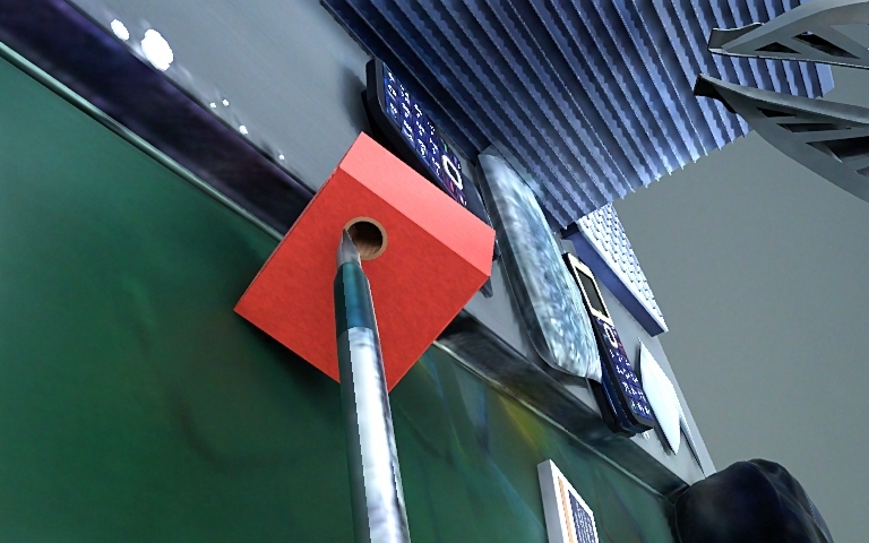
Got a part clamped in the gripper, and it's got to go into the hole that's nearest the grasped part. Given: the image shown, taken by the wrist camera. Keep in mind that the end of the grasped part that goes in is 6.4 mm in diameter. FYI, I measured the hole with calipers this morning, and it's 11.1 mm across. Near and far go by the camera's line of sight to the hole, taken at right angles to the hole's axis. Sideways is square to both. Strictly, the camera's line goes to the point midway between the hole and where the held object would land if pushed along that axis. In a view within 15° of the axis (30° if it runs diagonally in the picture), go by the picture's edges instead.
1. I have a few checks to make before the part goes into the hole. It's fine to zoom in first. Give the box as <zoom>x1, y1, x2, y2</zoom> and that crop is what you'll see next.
<zoom>300, 180, 420, 300</zoom>
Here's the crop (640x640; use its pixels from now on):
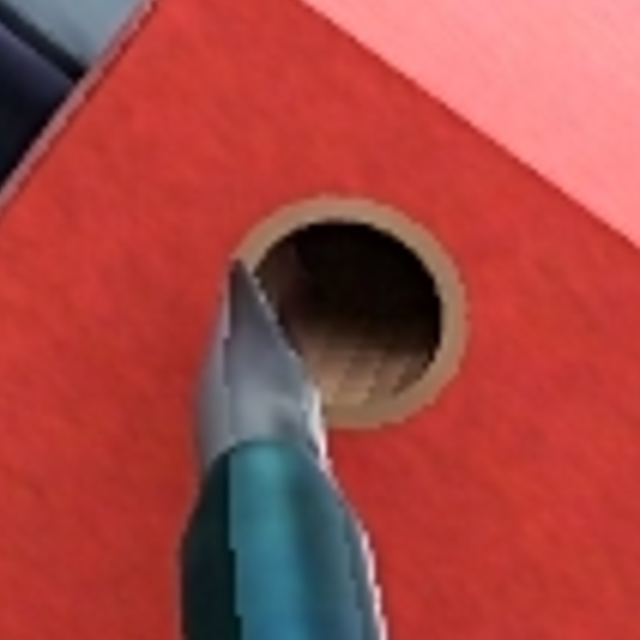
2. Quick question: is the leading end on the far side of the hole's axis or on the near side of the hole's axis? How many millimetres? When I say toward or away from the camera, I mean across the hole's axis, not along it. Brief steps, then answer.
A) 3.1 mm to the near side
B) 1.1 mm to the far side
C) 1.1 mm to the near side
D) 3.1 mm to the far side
Leading end at [237, 264], hole at [344, 313]
Gap along the axis ≈ 3.0 mm
Pushed straight in, it lands at [247, 245]
Its miss has a component of 18.6 px to the near side
Scale that way ≈ 16.5 px/mm
Offset = 18.6 / 16.5 = 1.1 mm
So: C
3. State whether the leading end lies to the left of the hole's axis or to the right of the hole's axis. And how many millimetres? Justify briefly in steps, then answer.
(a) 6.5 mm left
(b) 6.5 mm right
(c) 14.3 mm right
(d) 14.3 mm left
Leading end at [237, 264], hole at [344, 313]
Gap along the axis ≈ 3.0 mm
Pushed straight in, it lands at [247, 245]
Its miss has a component of 117.4 px left
Scale that way ≈ 18.08 px/mm
Offset = 117.4 / 18.08 = 6.5 mm
So: a
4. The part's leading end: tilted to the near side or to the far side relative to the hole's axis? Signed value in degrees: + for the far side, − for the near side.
-4
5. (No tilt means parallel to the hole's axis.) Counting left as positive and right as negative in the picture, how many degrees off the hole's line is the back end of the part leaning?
-17°
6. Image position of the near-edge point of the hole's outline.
[386, 230]
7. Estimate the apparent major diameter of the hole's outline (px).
202 px
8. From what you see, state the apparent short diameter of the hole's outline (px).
183 px
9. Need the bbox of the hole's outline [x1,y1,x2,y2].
[246, 220, 443, 406]
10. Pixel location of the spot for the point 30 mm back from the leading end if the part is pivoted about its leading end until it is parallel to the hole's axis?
[123, 480]
